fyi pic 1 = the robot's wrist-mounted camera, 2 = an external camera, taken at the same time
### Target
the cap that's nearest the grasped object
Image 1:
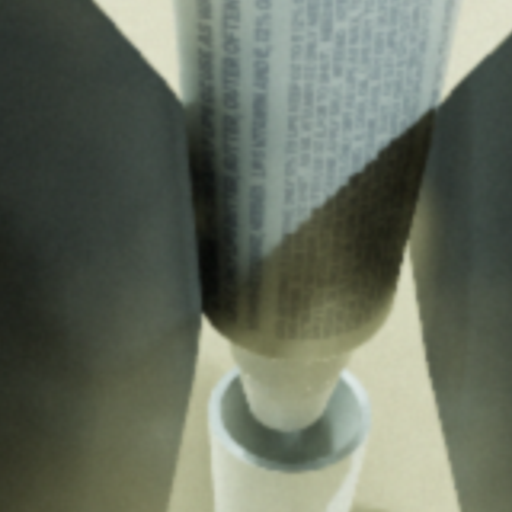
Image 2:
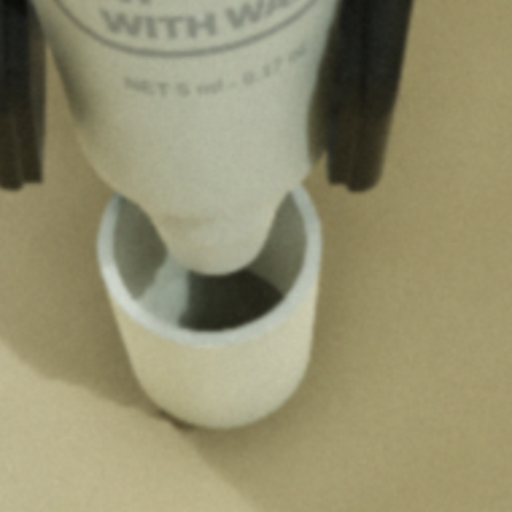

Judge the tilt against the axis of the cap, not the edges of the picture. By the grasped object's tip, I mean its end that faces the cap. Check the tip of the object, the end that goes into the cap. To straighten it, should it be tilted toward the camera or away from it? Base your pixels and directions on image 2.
Away from it
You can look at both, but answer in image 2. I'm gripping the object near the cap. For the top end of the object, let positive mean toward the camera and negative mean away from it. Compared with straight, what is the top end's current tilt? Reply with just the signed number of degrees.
-4
